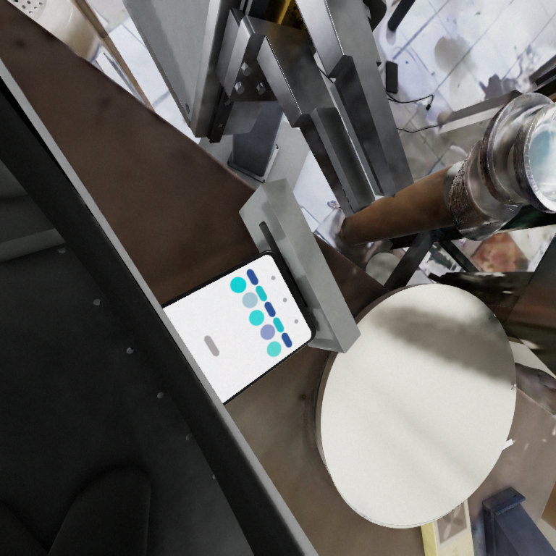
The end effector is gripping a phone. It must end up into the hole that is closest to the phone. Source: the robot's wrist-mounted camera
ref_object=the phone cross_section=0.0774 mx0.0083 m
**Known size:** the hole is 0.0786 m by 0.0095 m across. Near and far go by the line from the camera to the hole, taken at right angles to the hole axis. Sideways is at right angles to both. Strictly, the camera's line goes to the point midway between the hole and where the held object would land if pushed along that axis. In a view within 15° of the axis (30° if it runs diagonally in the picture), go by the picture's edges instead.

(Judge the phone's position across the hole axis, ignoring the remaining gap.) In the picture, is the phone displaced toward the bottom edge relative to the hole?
Yes
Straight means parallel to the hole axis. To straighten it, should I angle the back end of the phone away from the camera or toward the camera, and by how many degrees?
Toward the camera, 15.0 degrees
